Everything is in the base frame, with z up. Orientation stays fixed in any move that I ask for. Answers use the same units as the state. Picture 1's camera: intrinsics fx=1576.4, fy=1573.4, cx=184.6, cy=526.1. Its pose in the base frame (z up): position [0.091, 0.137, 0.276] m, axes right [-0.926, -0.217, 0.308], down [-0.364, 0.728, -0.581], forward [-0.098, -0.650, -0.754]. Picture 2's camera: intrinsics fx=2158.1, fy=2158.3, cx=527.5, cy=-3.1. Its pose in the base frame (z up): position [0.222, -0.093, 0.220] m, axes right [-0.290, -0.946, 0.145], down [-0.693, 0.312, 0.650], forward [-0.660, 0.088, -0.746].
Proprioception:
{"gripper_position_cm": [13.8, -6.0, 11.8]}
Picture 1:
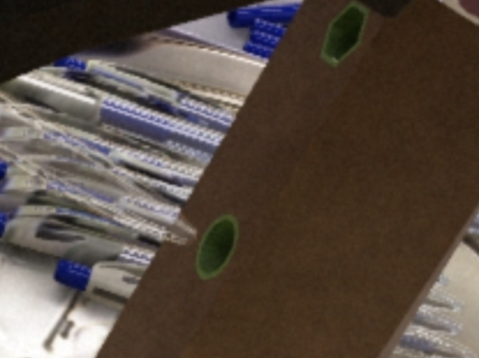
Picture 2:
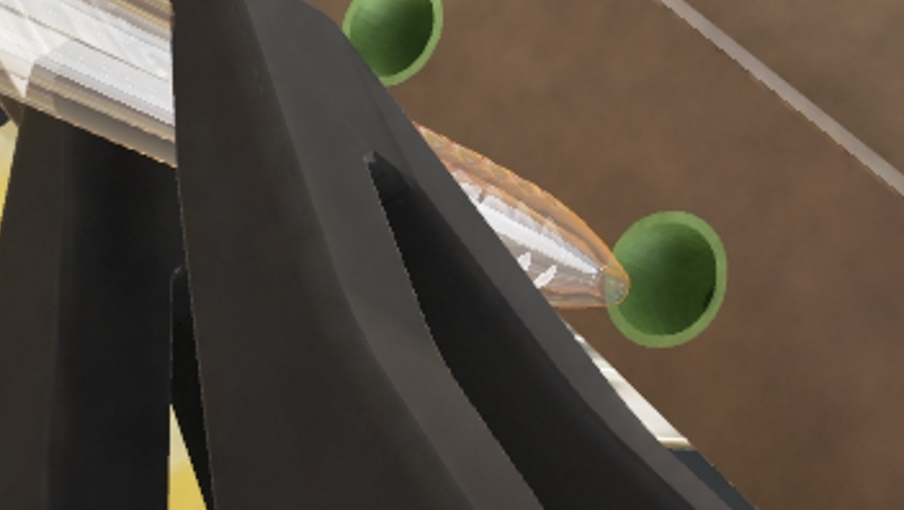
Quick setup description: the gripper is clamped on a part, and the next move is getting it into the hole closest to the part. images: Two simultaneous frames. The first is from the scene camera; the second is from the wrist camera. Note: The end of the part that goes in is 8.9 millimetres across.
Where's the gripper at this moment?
[13.8, -6.0, 11.8]
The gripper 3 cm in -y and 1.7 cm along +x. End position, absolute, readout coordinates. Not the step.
[15.5, -9.0, 11.8]
